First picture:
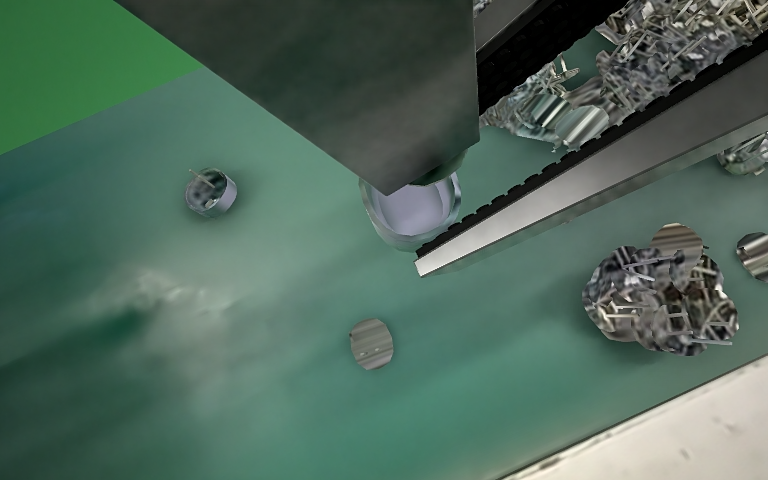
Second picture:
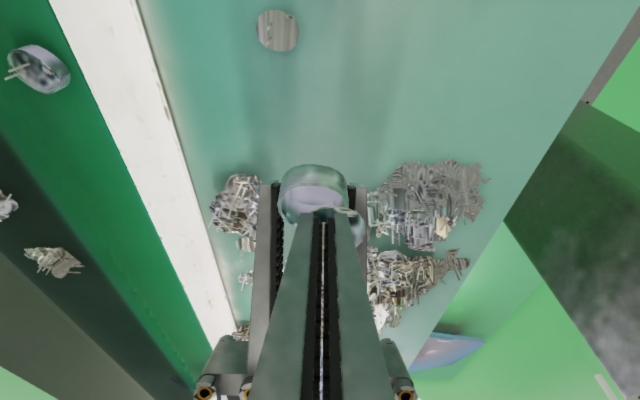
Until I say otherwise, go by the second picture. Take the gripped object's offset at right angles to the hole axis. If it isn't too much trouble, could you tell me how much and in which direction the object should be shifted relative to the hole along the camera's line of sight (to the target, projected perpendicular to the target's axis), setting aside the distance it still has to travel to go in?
7 mm toward the camera
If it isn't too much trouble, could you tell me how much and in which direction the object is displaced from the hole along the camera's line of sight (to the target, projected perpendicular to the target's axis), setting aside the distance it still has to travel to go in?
7 mm away from the camera
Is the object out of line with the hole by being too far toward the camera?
No
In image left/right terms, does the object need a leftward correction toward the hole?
Yes
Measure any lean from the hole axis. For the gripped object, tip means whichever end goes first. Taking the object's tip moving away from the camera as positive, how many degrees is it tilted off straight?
13.4°
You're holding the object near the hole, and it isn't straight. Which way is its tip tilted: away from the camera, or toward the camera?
away
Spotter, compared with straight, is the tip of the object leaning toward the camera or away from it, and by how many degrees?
Away from the camera, 13.4°
